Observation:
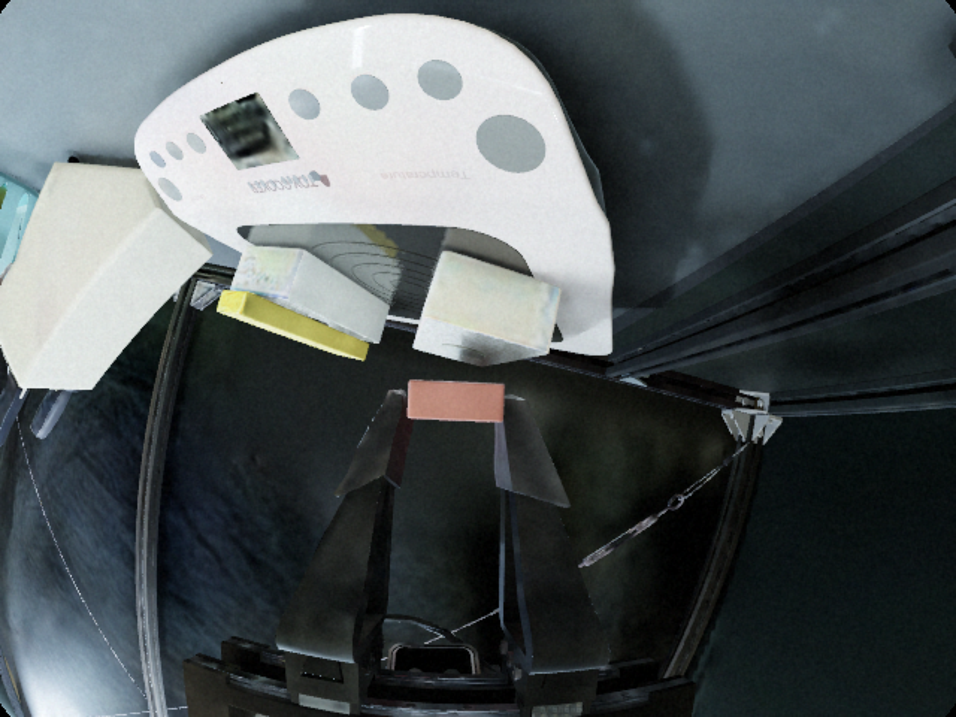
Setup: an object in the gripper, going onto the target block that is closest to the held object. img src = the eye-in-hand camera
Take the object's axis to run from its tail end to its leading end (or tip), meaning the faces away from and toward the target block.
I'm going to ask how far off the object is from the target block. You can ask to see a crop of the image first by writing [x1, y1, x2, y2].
[380, 220, 660, 500]
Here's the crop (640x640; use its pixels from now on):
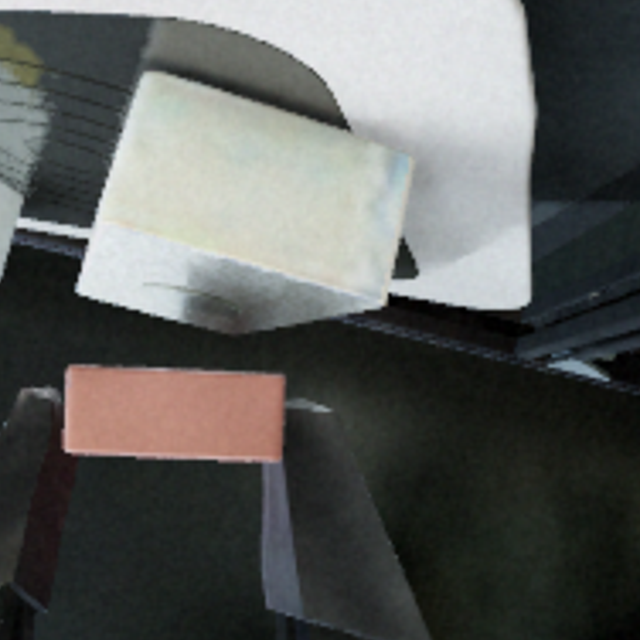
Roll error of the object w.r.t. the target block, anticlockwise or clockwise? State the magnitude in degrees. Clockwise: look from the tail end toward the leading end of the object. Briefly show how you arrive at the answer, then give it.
Across its leading end, its midline runs from (95, 363) to (258, 370)
Matched to the target block, that would run from (95, 363) to (256, 370)
So it's rolled about 9° anticlockwise
Answer: 9° anticlockwise
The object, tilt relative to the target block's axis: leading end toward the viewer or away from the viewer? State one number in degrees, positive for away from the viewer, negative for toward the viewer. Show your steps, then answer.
If it were straight, the object would be seen about 86° from end-on
It's seen about 90° from end-on
Its tail end leans 90 - 86 = 4° away from the viewer, so its leading end points toward the viewer
Answer: -4
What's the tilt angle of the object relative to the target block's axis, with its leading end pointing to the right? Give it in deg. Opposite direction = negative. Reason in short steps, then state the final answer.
Leading end at (176, 367)
10 mm back along its center line: (174, 432)
If it were straight, that would be at (161, 431)
The difference has a component of 13.3 px to the right
At about 6.56 px/mm, that's 13.3 / 6.56 = 2.0 mm
Its tail end leans asin(2.0 / 10) = 12° that way, so its leading end points to the left
Answer: -12
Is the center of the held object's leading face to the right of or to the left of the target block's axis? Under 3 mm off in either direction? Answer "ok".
ok
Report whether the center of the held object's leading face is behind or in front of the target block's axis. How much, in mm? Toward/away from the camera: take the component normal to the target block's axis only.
Hard to tell from this view: somewhere between 9.0 mm in front and 8.0 mm behind. I'd look again from closer, or from another side.
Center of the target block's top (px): (192, 303)
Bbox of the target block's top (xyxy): [74, 238, 372, 338]
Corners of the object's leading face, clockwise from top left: (65, 360), (287, 369), (241, 371), (112, 366)
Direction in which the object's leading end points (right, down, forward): [0.04, -1.00, 0.06]
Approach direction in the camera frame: [0.24, -0.96, 0.13]
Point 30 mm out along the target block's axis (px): (146, 490)
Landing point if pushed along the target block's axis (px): (193, 301)
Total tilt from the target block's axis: 12°
